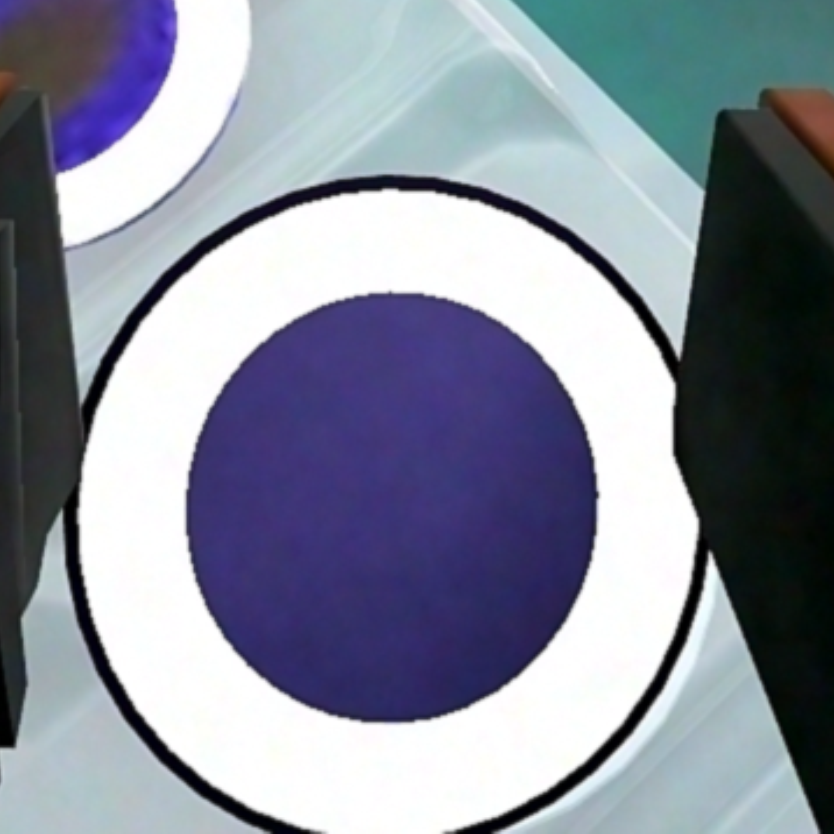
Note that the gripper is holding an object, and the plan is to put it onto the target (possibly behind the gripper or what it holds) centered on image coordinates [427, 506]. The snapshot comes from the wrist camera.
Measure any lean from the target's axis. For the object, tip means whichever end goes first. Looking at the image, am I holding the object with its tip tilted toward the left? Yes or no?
Yes
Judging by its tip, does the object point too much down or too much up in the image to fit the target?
up
